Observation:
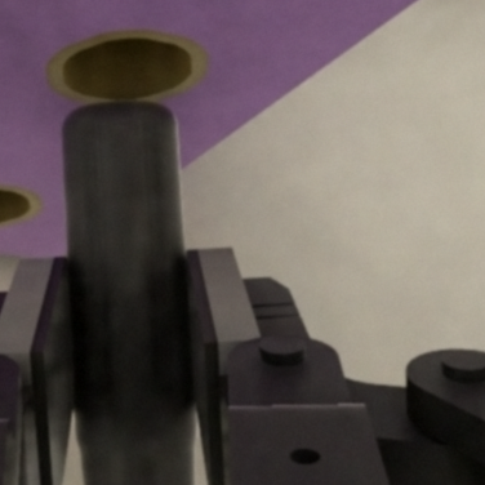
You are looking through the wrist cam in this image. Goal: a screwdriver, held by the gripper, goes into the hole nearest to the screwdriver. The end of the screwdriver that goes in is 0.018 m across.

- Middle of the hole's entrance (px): (127, 70)
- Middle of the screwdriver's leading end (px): (117, 104)
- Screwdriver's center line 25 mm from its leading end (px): (127, 270)
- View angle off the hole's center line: 63 deg
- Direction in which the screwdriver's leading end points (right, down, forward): [-0.06, -0.99, 0.15]
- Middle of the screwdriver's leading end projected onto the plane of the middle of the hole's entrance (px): (115, 71)

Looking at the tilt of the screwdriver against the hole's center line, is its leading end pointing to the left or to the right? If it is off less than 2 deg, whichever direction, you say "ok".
ok

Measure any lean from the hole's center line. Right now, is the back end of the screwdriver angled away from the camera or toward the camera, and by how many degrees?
Away from the camera, 19 degrees

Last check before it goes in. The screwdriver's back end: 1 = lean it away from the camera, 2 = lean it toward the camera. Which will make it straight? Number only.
2

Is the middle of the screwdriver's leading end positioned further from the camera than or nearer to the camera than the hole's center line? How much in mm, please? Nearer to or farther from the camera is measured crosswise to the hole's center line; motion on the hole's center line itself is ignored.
0 mm

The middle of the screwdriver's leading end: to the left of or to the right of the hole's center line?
Left

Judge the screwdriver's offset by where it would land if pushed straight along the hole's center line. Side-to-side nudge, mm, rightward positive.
2 mm
